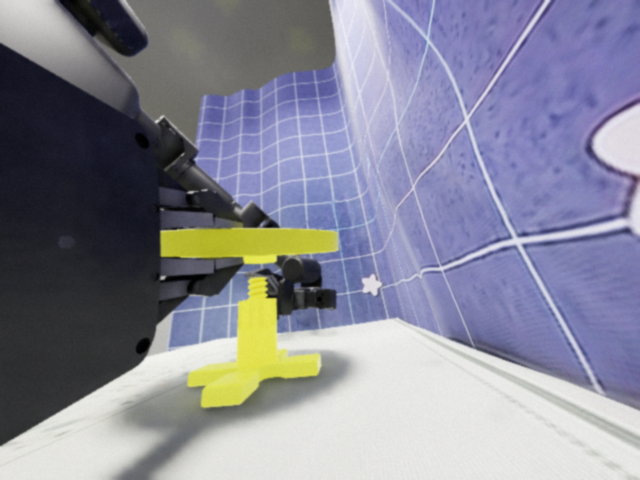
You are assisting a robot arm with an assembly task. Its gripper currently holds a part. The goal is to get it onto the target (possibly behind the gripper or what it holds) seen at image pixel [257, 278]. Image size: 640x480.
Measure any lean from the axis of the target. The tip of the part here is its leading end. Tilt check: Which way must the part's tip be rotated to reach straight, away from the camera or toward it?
The tip must be rotated 19° toward the camera.
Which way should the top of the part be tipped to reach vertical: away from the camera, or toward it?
away
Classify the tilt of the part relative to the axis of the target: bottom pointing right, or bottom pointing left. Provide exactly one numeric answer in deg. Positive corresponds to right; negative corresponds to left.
1
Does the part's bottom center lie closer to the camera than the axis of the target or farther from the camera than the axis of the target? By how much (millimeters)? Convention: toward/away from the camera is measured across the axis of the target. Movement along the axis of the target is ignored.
Unclear from this view: somewhere between 14.0 mm closer and 15.0 mm farther. A closer look or another angle would help.
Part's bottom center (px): [259, 262]
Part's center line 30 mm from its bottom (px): [258, 237]
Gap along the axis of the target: 20.0 mm
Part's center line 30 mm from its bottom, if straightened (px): [259, 239]
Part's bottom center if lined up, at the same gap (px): [257, 262]
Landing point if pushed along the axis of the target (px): [259, 278]
